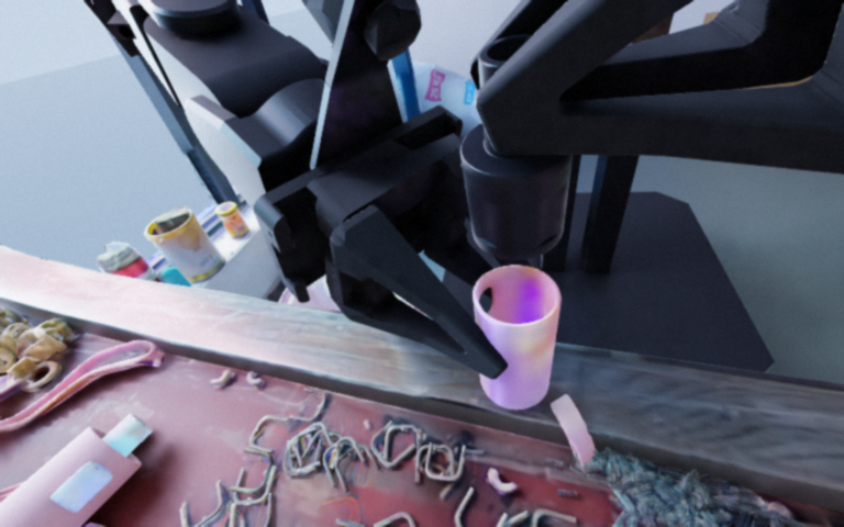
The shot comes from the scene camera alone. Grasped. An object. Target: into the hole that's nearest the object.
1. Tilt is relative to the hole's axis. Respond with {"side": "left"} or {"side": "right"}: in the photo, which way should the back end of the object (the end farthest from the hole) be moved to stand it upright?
{"side": "right"}

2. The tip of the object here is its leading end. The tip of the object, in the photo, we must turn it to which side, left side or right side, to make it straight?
left

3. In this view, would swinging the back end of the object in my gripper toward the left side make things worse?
Yes

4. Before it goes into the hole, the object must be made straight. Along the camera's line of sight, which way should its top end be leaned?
Away from the camera

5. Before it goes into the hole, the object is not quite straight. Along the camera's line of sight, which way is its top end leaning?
Toward the camera

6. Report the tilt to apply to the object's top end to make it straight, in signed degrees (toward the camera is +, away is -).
-9.6°
